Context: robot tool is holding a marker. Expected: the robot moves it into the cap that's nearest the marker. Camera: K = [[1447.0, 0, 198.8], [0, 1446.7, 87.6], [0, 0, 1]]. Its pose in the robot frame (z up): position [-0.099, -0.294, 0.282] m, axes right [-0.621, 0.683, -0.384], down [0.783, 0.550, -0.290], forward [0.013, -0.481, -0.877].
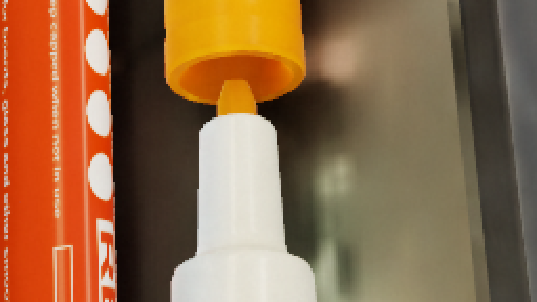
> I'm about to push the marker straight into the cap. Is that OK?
No. Tilt the marker's rear end 3.2 deg to the far side, pivoting on its leading end. Shift the marker 3.4 mm to the far side. Then slide it straight in.
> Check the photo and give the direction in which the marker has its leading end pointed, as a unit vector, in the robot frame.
[-0.68, -0.72, -0.12]
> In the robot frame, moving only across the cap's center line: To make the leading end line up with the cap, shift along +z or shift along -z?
-z
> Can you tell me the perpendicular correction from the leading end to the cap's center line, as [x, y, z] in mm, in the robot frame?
[1.0, -0.7, -3.2]
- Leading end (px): [236, 81]
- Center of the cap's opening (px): [235, 78]
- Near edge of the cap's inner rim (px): [234, 56]
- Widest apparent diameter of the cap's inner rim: 109 px
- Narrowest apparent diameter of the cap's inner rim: 43 px
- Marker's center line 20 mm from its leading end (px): [241, 232]
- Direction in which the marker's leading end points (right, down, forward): [-0.02, -0.90, 0.44]
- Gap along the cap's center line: 1.8 mm
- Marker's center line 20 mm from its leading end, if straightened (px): [243, 235]
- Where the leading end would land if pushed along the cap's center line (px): [235, 68]
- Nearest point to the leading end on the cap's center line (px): [236, 91]
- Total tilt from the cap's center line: 3.2 deg
